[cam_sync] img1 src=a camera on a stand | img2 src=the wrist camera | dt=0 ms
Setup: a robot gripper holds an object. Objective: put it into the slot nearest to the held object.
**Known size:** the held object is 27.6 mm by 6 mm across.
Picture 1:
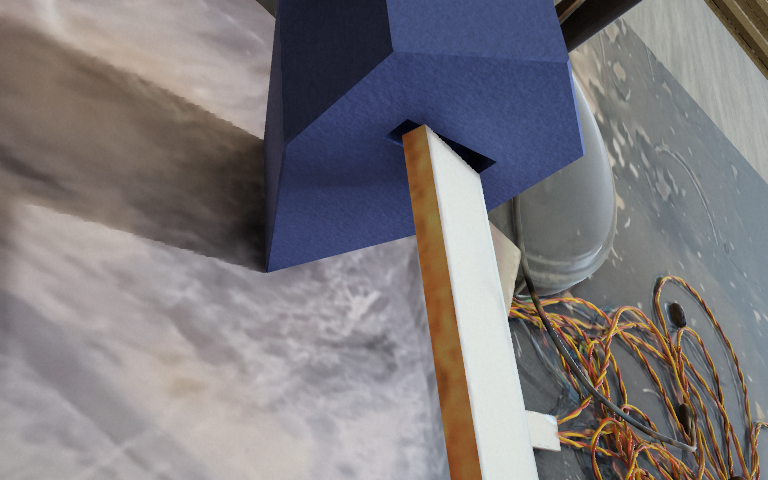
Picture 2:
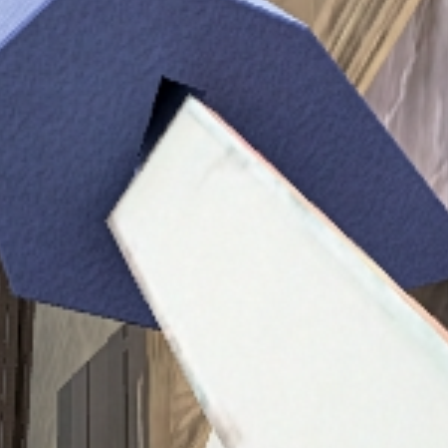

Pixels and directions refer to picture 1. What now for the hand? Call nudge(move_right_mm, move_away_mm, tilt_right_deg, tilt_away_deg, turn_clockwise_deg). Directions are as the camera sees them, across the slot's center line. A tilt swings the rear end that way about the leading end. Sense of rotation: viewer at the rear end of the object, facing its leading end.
nudge(0.0, 0.2, 0, -2, -17)
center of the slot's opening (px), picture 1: (442, 150)
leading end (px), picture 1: (442, 155)
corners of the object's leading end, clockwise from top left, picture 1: (401, 134), (425, 123), (479, 174), (458, 183)
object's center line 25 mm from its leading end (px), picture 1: (458, 250)
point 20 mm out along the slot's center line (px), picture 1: (453, 223)
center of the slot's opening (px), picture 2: (160, 163)
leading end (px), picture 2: (160, 167)
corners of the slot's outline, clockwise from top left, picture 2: (161, 76), (206, 92), (158, 245), (115, 233)
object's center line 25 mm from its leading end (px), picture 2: (189, 206)
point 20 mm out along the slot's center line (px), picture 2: (180, 196)
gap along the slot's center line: 1.6 mm
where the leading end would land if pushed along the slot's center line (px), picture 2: (159, 164)
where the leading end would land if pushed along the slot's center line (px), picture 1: (441, 149)
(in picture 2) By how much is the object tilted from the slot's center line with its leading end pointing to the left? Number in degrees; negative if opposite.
1
